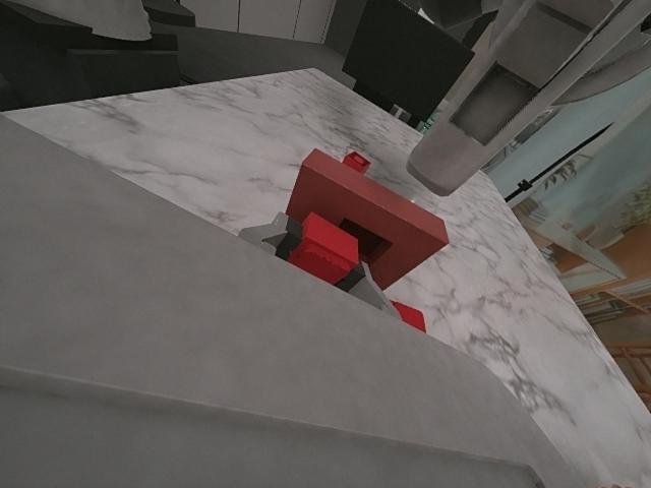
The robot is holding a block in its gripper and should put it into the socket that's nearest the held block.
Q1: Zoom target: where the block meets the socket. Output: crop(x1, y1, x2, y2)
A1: crop(230, 120, 460, 350)
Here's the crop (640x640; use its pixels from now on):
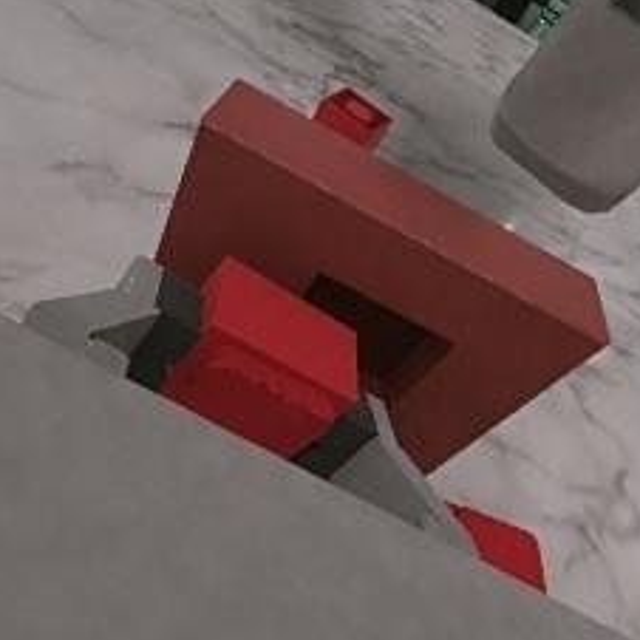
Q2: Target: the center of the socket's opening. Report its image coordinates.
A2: x=350, y=354
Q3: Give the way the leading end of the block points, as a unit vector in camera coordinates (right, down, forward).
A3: [0.09, -0.71, 0.70]
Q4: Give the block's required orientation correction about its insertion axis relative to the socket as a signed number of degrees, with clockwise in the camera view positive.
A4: -11°
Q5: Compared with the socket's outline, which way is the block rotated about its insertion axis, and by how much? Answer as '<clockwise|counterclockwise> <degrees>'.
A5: clockwise 11
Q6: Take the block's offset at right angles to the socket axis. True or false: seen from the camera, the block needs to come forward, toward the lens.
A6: False
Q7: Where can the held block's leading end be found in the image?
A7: x=251, y=339
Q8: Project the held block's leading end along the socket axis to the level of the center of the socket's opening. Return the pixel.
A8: x=259, y=320
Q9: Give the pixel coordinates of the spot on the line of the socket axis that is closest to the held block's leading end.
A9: x=345, y=374
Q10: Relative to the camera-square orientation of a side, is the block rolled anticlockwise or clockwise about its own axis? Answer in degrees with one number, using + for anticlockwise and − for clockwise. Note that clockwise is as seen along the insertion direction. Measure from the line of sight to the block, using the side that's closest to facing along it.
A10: -27
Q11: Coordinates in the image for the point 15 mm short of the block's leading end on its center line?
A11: x=243, y=392
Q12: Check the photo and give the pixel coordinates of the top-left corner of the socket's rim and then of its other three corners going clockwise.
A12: x=319, y=270, x=457, y=344, x=375, y=422, x=258, y=363
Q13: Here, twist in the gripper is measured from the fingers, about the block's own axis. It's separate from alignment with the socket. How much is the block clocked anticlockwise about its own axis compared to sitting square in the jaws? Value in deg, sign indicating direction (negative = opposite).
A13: 2
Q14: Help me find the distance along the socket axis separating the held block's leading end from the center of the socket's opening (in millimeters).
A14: 6
